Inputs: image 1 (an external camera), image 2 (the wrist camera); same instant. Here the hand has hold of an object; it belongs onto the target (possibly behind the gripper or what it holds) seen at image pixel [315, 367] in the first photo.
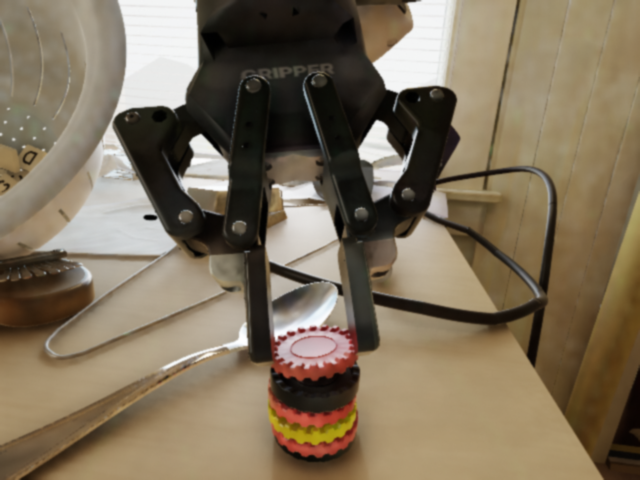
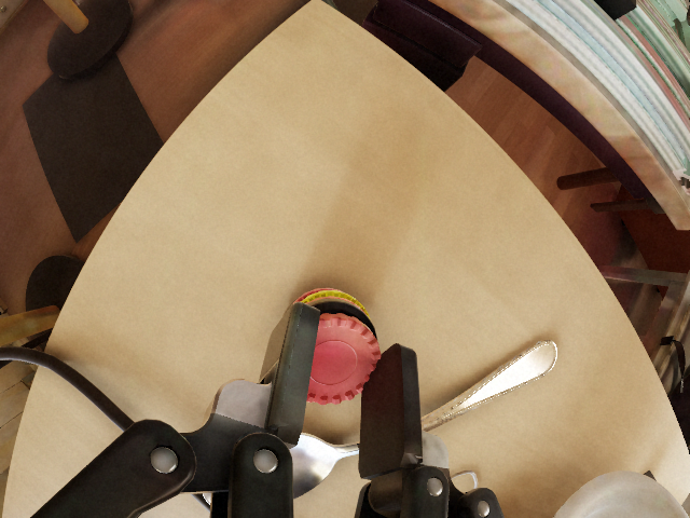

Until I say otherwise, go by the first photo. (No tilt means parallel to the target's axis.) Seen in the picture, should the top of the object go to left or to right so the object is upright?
right
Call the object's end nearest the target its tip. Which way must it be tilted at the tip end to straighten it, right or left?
left
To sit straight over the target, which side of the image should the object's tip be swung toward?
Left
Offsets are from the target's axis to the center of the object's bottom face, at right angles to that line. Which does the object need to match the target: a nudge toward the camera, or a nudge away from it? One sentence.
It needs a nudge toward the camera.
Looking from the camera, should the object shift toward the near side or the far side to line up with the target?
Near side
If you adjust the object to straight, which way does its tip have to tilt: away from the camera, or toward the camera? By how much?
Away from the camera, 6 degrees
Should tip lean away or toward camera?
away
